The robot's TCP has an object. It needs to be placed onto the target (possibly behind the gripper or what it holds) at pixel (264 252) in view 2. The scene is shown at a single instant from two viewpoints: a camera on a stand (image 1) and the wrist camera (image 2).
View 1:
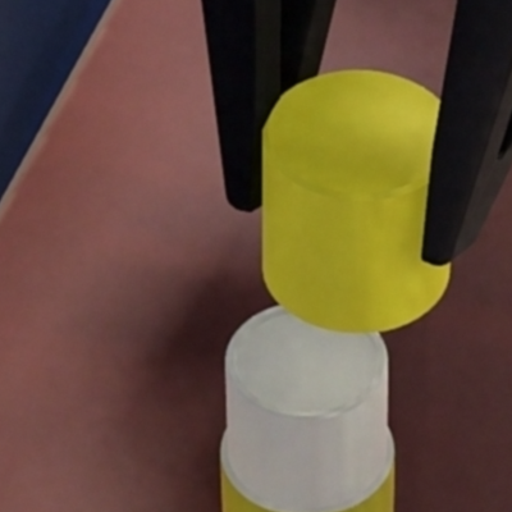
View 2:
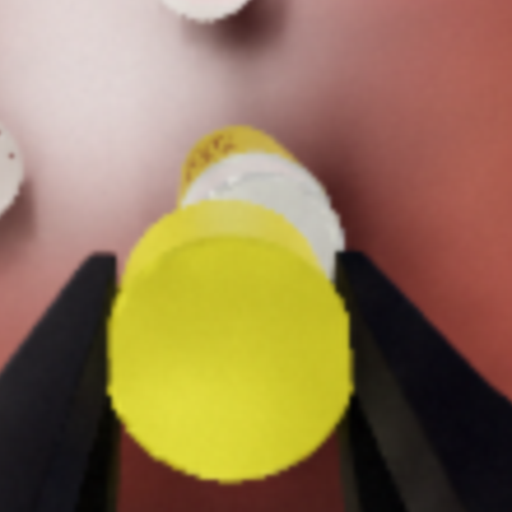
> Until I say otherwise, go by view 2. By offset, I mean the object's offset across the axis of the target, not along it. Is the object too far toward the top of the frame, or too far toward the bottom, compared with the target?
Too far toward the bottom
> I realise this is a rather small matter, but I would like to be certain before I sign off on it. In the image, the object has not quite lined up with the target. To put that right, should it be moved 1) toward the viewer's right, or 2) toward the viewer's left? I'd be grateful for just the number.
1
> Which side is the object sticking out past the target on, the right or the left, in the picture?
left
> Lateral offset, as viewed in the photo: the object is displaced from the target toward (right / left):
Left
